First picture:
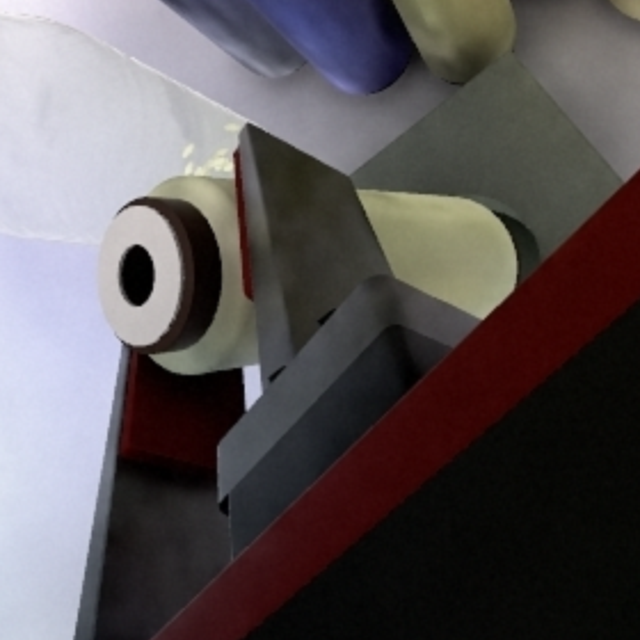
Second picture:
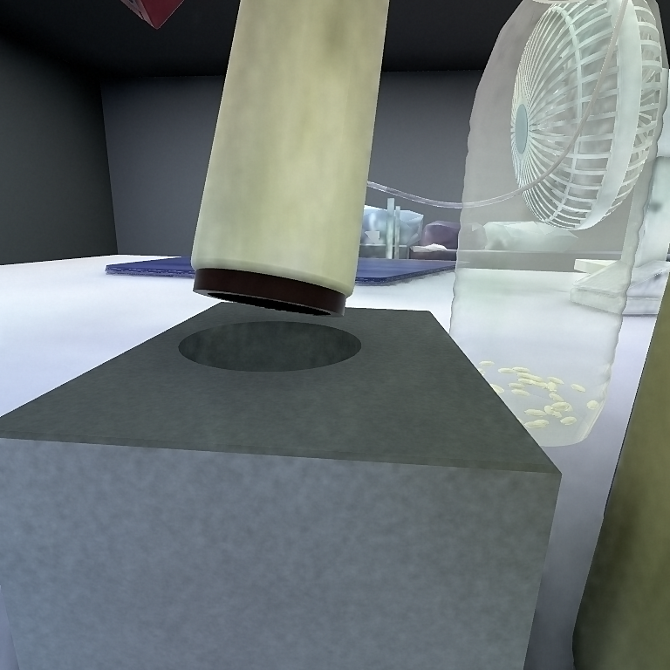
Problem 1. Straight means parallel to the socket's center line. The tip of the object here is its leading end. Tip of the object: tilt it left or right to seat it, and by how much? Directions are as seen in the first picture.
Left by 17°

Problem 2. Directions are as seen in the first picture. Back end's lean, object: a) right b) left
b

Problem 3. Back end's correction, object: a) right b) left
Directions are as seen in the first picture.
a

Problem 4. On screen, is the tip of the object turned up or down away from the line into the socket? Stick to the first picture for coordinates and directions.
up

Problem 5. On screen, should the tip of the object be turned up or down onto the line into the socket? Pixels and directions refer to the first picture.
down

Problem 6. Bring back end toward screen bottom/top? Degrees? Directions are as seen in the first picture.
Toward screen top, 4°
